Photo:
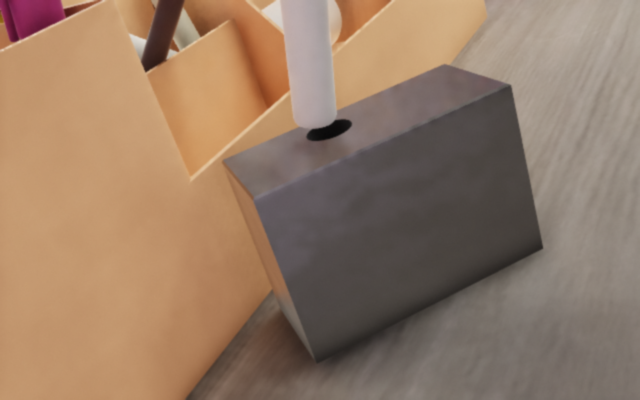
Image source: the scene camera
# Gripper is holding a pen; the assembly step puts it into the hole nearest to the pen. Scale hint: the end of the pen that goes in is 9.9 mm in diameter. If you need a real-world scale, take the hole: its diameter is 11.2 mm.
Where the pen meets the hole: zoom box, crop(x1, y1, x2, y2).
crop(150, 0, 370, 220)
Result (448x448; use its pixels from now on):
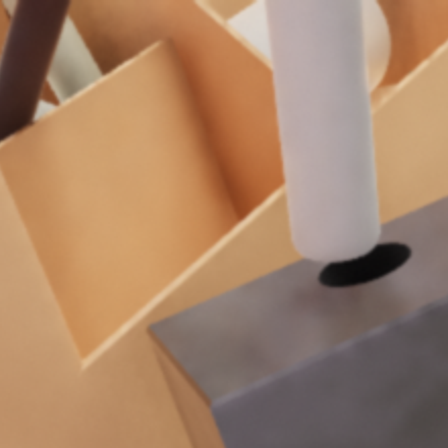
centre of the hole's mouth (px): (364, 264)
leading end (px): (336, 245)
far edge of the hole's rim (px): (359, 249)
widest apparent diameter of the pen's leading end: 88 px
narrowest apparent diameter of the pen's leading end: 41 px
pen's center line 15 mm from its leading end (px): (324, 121)
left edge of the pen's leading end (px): (293, 251)
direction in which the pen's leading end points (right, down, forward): [0.08, 0.83, 0.56]
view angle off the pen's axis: 63°
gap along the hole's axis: 4.2 mm
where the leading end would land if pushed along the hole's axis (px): (347, 278)
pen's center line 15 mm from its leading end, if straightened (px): (295, 121)
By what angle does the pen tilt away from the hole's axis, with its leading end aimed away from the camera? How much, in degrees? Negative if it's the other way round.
9
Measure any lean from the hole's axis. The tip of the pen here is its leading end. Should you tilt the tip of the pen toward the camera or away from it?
toward
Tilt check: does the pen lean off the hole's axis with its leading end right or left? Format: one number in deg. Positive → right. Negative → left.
-11
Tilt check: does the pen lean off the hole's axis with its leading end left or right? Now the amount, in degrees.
11° left
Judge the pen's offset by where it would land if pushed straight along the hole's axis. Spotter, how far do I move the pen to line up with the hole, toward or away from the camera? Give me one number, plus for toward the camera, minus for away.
-2.5 mm
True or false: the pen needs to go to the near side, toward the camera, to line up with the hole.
False
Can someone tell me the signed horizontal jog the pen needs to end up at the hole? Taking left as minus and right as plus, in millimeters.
+2.3 mm
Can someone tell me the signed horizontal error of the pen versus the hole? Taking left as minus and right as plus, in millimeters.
-2.3 mm
